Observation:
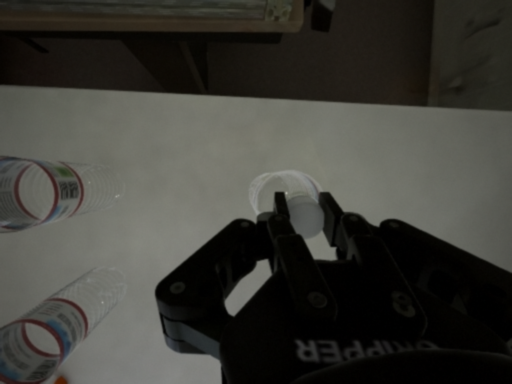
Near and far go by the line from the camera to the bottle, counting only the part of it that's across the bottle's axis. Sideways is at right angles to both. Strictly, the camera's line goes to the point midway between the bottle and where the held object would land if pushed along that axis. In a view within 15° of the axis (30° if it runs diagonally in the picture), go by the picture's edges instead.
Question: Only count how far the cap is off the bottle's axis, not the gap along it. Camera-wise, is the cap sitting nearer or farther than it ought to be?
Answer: nearer

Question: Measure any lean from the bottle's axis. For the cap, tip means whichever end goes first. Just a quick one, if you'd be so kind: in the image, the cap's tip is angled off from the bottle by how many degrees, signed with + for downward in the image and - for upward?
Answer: -14°

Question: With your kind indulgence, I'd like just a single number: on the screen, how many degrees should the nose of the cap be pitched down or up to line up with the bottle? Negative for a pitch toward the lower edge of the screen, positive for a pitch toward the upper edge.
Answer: -14°

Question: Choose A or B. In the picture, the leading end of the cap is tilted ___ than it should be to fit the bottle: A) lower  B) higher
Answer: B

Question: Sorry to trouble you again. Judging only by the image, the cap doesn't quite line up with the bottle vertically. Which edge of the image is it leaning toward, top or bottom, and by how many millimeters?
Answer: Bottom, 2.0 mm
